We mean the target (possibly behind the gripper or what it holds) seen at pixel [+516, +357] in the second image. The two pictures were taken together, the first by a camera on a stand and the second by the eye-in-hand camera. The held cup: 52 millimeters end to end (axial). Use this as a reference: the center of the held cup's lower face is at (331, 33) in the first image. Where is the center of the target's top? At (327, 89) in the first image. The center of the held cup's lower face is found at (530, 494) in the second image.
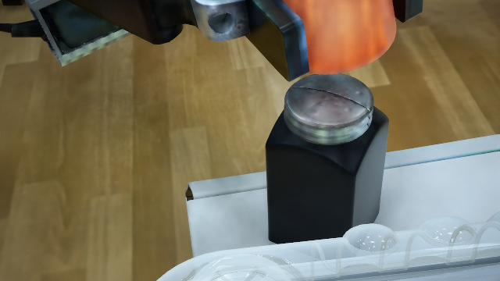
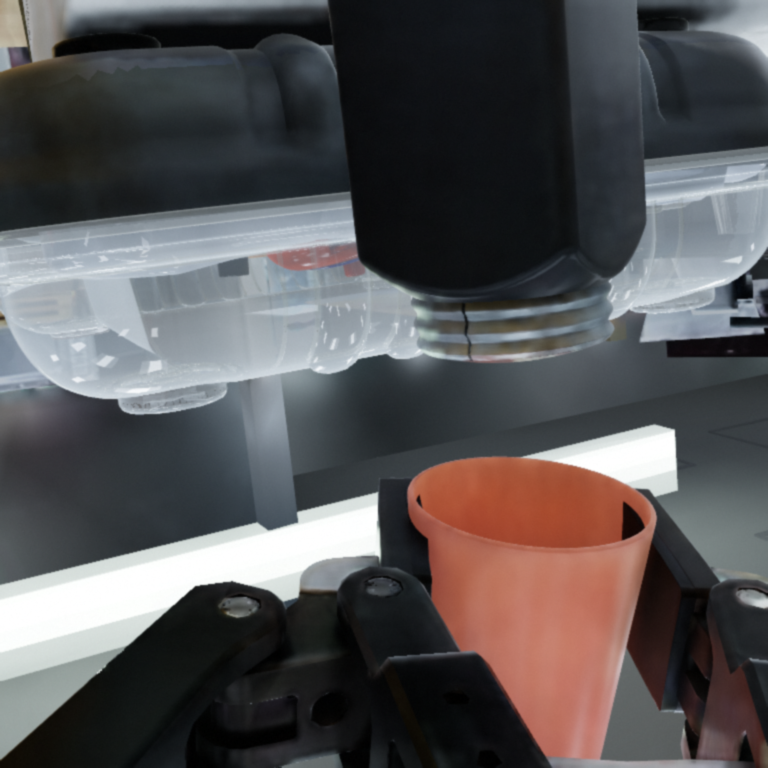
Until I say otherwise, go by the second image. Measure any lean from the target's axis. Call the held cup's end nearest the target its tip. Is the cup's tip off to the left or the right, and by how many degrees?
The right, 9°
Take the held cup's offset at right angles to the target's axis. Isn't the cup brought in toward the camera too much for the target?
No
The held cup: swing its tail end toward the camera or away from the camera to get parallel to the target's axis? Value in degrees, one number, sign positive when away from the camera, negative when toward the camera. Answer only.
-2
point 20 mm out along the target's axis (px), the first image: (327, 40)
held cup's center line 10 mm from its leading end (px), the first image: (329, 8)
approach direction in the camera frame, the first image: [0.07, 0.77, 0.64]
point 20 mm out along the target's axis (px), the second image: (526, 478)
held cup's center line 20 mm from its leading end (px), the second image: (521, 605)
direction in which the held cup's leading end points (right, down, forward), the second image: [0.04, -0.97, -0.24]
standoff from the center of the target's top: 23.4 mm
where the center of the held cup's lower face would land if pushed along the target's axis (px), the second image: (519, 355)
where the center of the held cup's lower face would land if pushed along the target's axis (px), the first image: (331, 91)
